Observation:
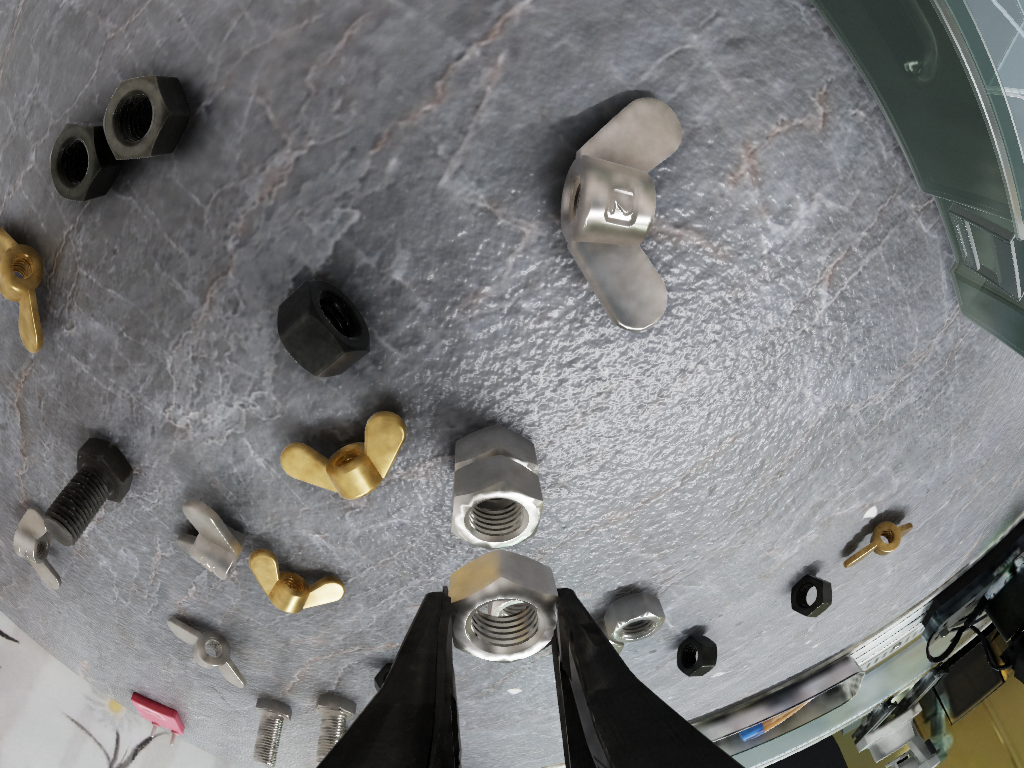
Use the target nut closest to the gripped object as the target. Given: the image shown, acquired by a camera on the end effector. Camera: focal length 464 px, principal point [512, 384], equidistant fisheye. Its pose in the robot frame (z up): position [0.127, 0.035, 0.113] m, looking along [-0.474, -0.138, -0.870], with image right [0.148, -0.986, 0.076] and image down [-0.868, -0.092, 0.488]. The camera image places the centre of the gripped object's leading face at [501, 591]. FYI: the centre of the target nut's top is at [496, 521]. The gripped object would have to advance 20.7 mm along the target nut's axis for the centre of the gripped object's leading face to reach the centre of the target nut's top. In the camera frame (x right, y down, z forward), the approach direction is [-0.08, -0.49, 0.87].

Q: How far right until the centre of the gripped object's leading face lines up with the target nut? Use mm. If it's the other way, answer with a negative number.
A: 0
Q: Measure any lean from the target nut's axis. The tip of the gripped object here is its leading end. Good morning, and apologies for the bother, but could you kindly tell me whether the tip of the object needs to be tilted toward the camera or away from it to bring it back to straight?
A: Toward
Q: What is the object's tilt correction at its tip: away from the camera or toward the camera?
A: The tip needs 15° toward the camera.
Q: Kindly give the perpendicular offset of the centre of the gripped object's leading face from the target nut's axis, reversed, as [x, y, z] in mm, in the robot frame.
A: [3.0, 0.7, 0.0]
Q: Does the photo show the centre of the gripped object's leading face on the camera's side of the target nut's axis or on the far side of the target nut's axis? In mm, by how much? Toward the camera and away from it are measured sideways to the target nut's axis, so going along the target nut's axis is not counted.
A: Far side, 3 mm
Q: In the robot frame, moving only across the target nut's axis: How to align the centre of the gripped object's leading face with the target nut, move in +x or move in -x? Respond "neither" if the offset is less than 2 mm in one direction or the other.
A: +x
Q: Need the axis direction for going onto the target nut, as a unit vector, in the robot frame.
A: [0.00, 0.00, -1.00]
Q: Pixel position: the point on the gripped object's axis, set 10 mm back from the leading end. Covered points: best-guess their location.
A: [504, 619]
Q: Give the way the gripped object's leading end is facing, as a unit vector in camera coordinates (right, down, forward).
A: [-0.07, -0.24, 0.97]
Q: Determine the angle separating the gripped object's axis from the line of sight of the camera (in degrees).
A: 40°
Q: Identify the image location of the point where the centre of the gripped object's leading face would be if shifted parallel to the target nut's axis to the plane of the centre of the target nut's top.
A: [497, 529]
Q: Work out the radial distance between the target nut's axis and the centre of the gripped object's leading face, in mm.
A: 3 mm
